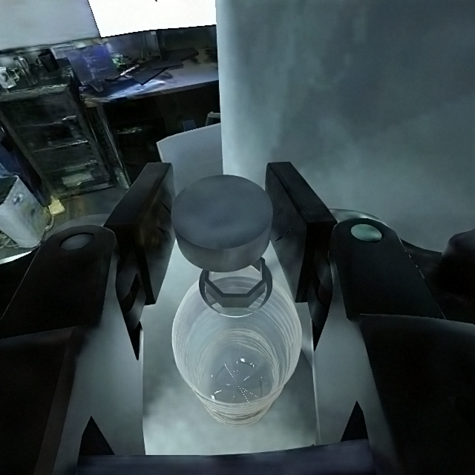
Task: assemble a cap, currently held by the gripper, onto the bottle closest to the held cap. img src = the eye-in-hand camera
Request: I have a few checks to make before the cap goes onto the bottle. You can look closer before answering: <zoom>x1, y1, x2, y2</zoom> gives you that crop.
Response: <zoom>130, 170, 310, 350</zoom>
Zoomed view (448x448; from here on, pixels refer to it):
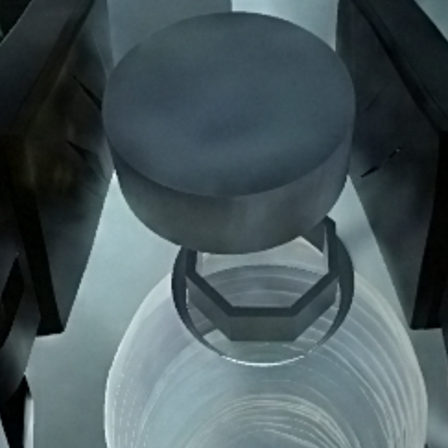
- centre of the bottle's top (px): (262, 247)
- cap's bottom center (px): (233, 156)
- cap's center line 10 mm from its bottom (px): (229, 99)
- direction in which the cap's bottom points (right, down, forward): [0.01, 0.61, 0.79]
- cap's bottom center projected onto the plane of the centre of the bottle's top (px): (238, 238)
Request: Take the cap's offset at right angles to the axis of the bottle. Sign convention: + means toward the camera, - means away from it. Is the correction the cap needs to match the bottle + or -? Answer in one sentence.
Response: The correction is +.
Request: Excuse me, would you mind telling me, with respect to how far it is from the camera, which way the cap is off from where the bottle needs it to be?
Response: Too far from the camera
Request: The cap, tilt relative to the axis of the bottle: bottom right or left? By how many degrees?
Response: 0°
